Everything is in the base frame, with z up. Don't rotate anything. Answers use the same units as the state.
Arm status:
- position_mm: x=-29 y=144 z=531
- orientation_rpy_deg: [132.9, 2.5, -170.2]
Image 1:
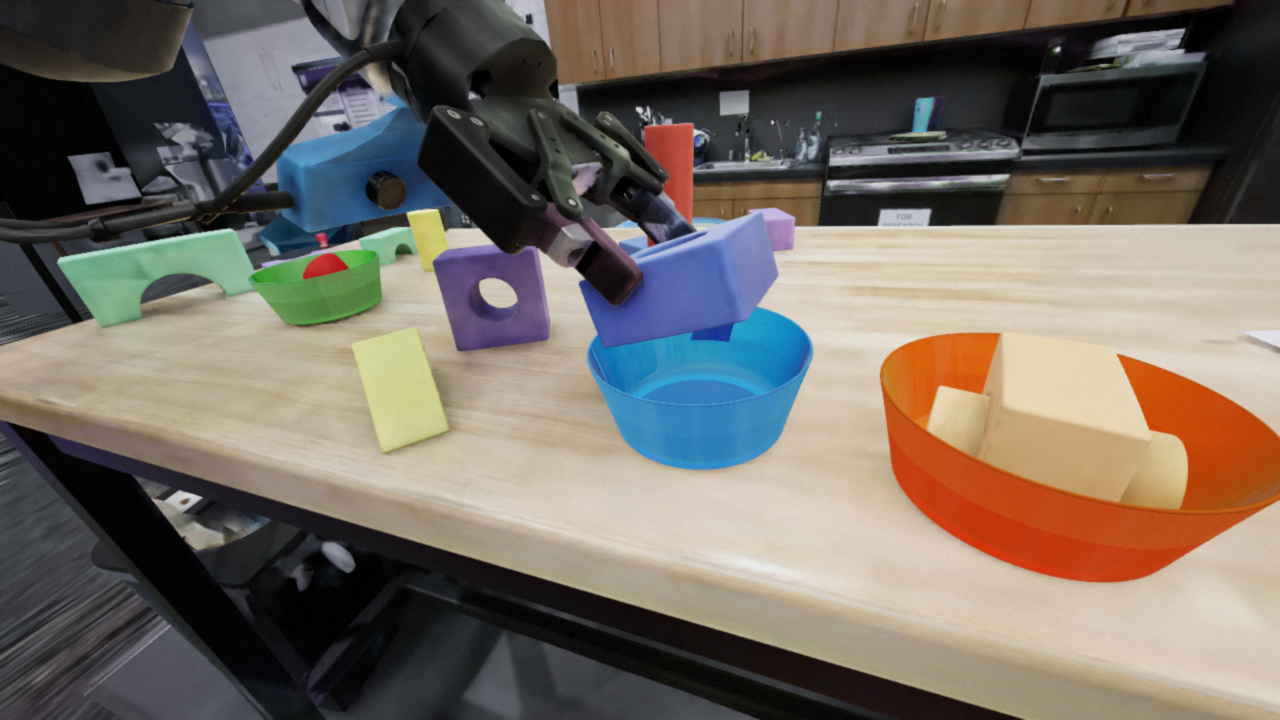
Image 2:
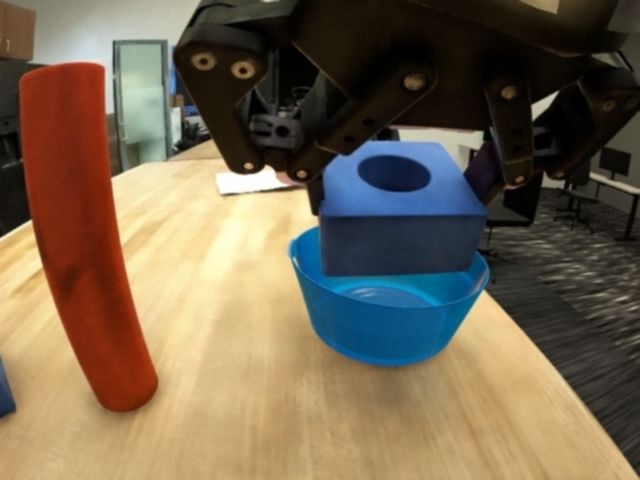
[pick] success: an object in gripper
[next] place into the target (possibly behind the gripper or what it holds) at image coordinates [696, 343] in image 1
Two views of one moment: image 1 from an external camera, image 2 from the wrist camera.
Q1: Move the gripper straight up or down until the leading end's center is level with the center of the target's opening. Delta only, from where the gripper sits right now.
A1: x=0 y=0 z=-16
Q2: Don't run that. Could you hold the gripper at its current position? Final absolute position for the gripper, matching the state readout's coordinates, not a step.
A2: x=-29 y=144 z=531
